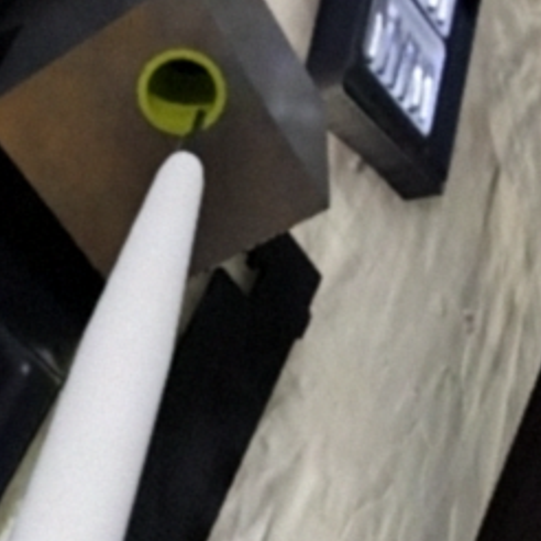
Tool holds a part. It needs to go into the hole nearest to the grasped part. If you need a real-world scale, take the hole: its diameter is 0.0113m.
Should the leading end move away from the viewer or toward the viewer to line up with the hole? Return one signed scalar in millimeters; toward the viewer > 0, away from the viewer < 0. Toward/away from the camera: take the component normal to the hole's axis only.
1
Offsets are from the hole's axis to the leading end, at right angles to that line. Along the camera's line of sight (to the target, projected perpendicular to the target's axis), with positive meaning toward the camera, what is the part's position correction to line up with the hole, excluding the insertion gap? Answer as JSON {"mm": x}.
{"mm": 1}
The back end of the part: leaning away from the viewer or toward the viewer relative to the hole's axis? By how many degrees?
2.8° away
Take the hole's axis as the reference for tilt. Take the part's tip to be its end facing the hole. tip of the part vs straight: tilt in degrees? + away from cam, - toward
-2.8°
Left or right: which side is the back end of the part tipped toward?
Left
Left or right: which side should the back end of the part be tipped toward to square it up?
Right
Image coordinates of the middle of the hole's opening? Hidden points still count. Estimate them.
(181, 93)
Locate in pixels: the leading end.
(202, 108)
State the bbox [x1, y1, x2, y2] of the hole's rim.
[146, 58, 216, 126]
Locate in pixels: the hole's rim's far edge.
(175, 126)
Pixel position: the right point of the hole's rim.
(216, 100)
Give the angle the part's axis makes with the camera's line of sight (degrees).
26.5
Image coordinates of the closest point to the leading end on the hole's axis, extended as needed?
(179, 100)
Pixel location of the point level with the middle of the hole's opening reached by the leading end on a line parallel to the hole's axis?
(204, 102)
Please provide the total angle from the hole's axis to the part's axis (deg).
4.4
